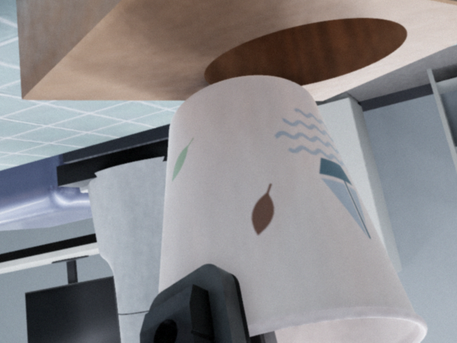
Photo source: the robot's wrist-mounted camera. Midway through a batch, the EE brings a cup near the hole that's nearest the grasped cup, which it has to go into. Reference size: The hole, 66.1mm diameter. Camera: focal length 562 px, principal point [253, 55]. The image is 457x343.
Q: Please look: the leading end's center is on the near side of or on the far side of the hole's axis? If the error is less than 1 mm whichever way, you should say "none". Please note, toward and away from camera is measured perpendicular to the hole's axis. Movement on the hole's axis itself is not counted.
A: Far side
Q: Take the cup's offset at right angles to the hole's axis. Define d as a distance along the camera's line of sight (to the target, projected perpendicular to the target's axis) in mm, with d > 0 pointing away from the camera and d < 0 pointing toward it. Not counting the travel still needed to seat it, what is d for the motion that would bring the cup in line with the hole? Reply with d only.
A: -17.6
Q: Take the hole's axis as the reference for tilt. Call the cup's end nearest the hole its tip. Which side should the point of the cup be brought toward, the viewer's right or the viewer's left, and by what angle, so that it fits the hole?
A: The viewer's right, 1.9°
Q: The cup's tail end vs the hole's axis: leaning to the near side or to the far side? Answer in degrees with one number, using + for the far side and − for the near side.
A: -22.3
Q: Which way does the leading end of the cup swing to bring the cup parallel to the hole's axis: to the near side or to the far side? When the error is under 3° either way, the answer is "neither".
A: Near side
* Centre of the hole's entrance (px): [305, 59]
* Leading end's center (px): [243, 119]
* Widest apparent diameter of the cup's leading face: 146 px
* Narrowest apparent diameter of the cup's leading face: 83 px
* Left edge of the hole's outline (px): [205, 80]
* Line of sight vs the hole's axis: 73.6°
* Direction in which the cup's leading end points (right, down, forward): [-0.17, -0.75, 0.65]
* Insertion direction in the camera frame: [-0.18, -0.93, 0.31]
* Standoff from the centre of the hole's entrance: 1.15 cm
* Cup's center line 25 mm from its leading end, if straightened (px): [256, 191]
